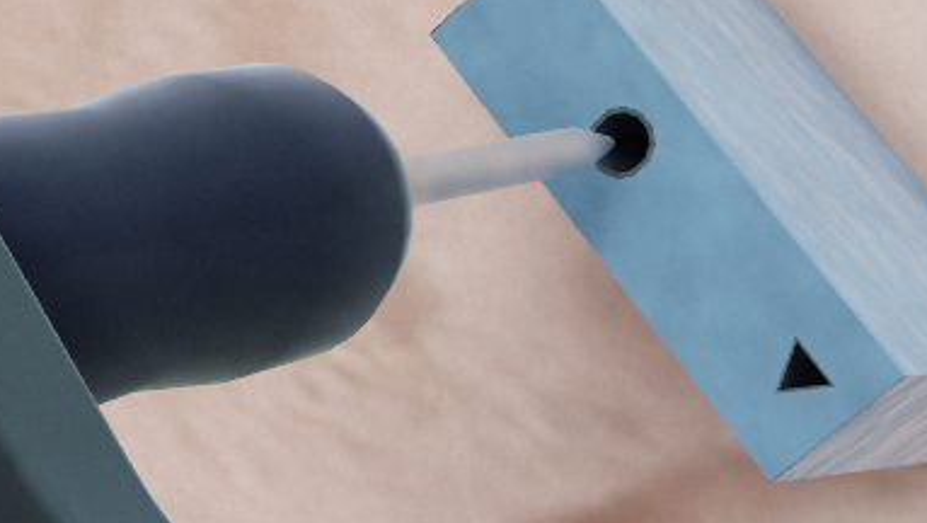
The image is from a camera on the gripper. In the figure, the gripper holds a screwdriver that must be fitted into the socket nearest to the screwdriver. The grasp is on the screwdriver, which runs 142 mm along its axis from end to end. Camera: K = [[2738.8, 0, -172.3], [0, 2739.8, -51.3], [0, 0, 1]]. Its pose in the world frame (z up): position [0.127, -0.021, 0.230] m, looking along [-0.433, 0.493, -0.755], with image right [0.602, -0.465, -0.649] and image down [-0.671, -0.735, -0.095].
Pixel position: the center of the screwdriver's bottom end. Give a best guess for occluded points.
[608, 142]

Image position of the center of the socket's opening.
[620, 142]

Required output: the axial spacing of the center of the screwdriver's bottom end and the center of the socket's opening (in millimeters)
3

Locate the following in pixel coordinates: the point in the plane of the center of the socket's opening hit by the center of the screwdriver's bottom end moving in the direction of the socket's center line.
[624, 144]

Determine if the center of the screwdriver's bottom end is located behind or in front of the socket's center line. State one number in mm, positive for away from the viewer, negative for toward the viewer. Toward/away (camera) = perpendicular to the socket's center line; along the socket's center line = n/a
0

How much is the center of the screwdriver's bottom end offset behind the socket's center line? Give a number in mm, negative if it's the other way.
0

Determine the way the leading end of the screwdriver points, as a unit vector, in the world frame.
[0.06, 0.12, -0.99]

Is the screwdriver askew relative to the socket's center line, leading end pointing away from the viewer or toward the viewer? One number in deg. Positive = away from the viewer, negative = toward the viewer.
+2

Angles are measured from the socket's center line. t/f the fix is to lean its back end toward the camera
false

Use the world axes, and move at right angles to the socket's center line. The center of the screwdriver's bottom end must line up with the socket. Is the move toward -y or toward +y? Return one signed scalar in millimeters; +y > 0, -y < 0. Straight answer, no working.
0

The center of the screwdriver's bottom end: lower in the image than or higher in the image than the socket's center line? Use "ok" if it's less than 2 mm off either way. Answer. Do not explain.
ok

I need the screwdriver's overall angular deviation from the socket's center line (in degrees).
8
